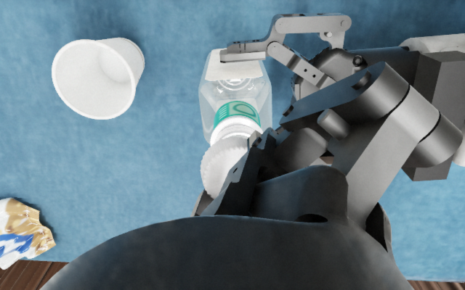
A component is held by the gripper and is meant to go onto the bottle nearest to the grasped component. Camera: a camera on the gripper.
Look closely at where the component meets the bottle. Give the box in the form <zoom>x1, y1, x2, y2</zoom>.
<zoom>180, 100, 290, 210</zoom>
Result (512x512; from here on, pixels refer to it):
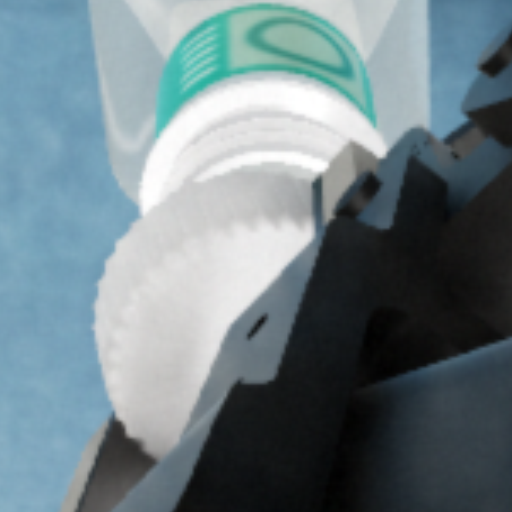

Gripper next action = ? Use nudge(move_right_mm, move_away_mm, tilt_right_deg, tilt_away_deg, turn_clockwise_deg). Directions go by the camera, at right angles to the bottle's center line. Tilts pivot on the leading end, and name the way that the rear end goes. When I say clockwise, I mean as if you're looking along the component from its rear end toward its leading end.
nudge(3.8, 4.9, -11, 3, 0)
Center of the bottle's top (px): (271, 250)
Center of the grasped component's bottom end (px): (243, 305)
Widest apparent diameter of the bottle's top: 221 px
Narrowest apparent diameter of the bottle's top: 190 px
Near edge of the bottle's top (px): (269, 150)
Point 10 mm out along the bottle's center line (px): (273, 287)
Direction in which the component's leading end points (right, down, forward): [-0.19, -0.41, 0.89]
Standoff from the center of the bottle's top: 22.1 mm
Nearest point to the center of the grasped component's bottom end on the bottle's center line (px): (275, 338)
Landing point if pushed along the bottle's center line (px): (243, 219)
